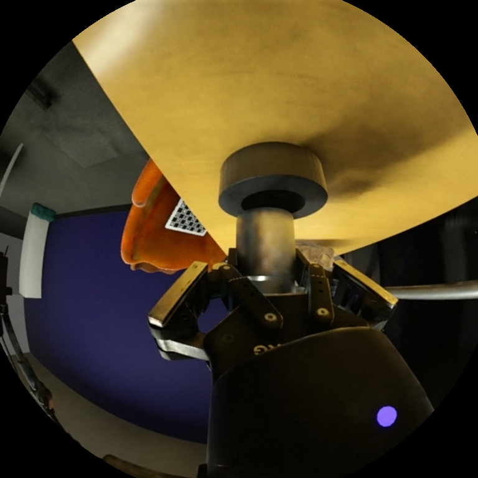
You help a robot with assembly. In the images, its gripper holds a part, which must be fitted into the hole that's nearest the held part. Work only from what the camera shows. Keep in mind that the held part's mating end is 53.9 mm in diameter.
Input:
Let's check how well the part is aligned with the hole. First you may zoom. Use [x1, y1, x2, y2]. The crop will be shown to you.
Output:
[180, 140, 370, 330]
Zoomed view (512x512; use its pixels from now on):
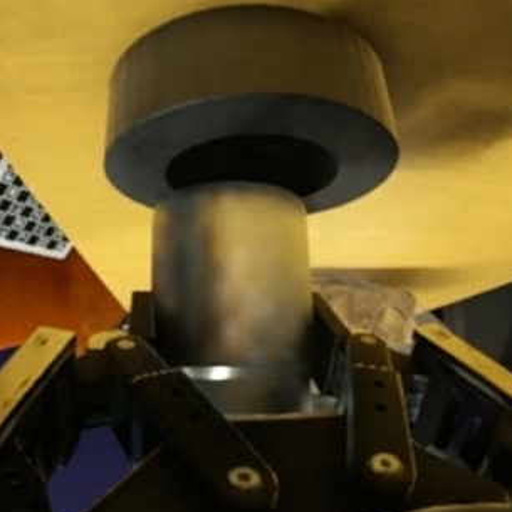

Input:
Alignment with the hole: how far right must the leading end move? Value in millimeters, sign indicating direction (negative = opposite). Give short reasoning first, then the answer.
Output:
Leading end at (228, 201), hole at (252, 175)
Gap along the axis ≈ 2.5 mm
Pushed straight in, it lands at (228, 194)
Its miss has a component of 24.4 px left
Scale that way ≈ 2.98 px/mm
Offset = 24.4 / 2.98 = 8.2 mm
Final answer: +8.2

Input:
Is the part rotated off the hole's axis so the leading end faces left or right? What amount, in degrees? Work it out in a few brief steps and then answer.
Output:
Leading end at (228, 201)
50 mm back along its center line: (231, 346)
If it were straight, that would be at (231, 346)
The difference has a component of 0.2 px left
At about 3.03 px/mm, that's 0.2 / 3.03 = 0.1 mm
Its back end leans asin(0.1 / 50) = 0° that way
Final answer: 0°

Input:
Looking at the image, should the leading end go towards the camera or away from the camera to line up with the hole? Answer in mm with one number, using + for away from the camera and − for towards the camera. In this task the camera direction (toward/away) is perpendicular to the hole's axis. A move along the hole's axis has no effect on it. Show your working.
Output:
Leading end at (228, 201), hole at (252, 175)
Gap along the axis ≈ 2.5 mm
Pushed straight in, it lands at (228, 194)
Its miss has a component of 17.6 px away from the camera
Scale that way ≈ 1.15 px/mm
Offset = 17.6 / 1.15 = 15.3 mm
Final answer: -15.3

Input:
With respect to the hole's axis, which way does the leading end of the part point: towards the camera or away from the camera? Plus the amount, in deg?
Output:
towards, 5°

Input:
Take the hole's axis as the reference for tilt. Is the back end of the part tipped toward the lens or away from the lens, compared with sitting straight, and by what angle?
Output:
Away from the lens, 5°
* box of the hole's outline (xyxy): [164, 133, 339, 206]
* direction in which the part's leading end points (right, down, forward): [0.00, -0.99, 0.14]
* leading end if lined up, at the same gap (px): (252, 183)
